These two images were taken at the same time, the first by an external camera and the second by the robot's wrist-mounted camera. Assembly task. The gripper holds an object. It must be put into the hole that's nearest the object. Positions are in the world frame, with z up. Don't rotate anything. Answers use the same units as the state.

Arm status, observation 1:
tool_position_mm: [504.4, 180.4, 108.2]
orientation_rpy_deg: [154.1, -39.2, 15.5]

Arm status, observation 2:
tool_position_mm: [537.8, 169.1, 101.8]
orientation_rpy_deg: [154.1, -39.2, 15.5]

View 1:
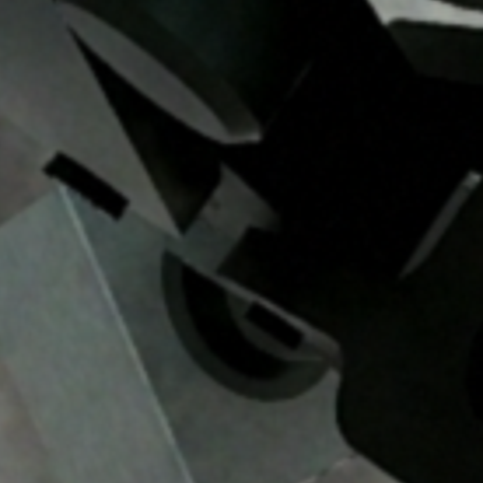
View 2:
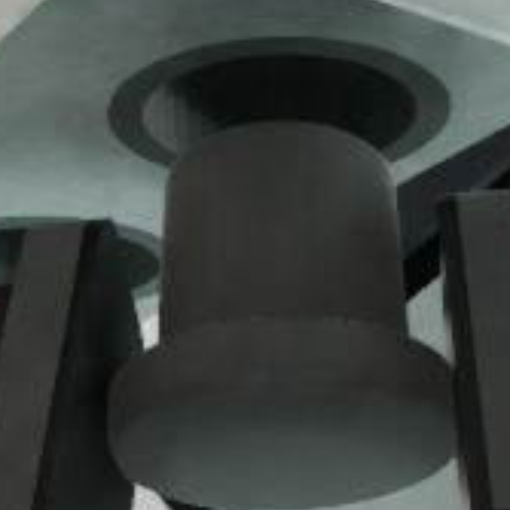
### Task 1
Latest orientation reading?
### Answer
[154.1, -39.2, 15.5]
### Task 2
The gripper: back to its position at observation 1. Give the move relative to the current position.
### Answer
[-33.4, 11.3, 6.4]
